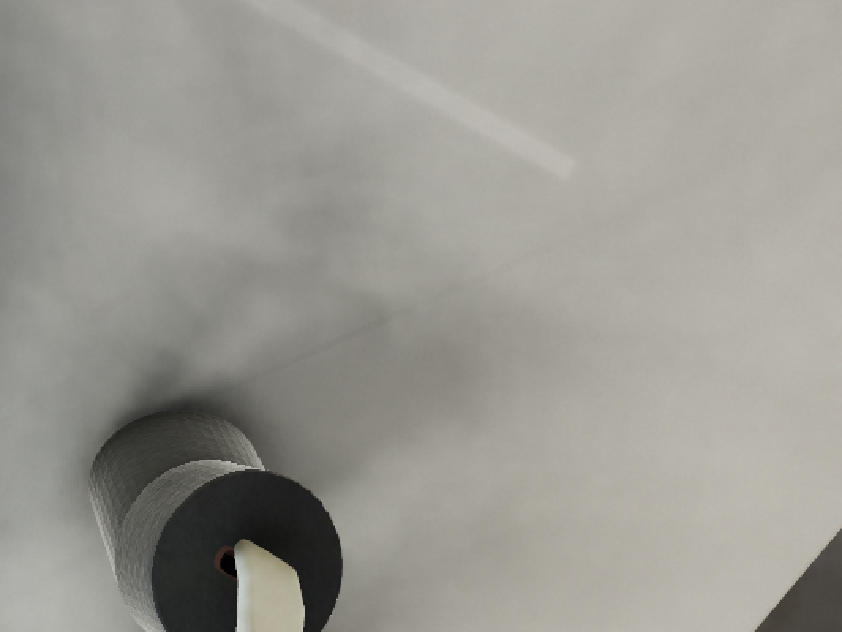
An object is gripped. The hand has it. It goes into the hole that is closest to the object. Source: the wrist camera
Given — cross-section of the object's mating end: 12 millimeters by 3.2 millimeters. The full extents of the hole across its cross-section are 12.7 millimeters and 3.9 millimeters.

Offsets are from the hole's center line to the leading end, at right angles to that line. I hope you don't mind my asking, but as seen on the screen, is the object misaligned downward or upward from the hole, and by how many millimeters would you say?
Upward, 3.2 mm

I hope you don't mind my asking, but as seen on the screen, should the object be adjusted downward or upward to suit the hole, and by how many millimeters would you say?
Downward, 3.2 mm

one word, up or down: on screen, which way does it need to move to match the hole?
down

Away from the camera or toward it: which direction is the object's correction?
Toward the camera.

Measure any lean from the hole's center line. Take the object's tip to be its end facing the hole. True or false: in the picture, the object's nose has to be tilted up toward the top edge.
False

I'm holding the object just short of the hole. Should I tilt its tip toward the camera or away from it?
Toward the camera.
